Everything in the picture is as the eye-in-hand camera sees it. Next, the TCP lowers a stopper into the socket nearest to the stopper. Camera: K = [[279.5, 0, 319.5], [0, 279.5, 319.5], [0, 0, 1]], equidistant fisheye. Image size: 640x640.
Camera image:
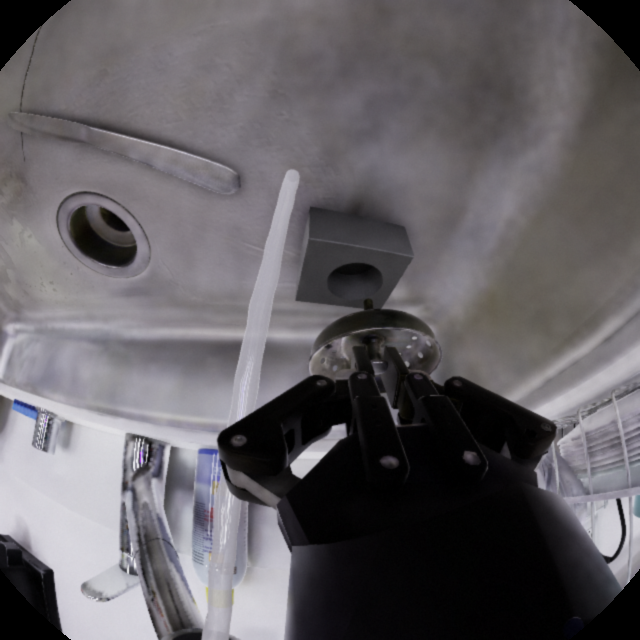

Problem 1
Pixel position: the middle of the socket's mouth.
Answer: (355, 282)

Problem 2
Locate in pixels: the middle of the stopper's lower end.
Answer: (367, 300)

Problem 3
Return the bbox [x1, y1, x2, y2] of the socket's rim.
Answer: [326, 262, 383, 299]

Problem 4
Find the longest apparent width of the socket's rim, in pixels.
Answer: 57 px

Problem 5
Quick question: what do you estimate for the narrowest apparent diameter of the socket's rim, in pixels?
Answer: 37 px

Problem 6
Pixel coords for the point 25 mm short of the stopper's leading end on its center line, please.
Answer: (371, 330)

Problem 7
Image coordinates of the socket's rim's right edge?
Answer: (383, 279)

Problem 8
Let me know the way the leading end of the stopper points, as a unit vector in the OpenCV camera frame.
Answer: [0.01, -0.79, 0.61]

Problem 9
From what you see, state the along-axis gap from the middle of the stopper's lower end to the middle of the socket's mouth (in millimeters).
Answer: 18.2 mm

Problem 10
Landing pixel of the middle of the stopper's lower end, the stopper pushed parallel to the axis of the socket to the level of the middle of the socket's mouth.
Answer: (365, 280)

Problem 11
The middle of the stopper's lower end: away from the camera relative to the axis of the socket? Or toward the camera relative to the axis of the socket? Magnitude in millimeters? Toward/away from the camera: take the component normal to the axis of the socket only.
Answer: Toward, 0.9 mm

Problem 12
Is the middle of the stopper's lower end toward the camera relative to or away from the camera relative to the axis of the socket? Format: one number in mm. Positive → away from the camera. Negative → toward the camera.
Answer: -0.9

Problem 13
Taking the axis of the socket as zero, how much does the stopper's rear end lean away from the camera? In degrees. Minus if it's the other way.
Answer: -5

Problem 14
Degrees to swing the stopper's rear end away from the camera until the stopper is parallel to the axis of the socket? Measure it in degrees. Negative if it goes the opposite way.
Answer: 5

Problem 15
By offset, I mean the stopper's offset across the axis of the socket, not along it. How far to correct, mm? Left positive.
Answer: 7.6 mm

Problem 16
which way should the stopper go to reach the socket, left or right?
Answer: left
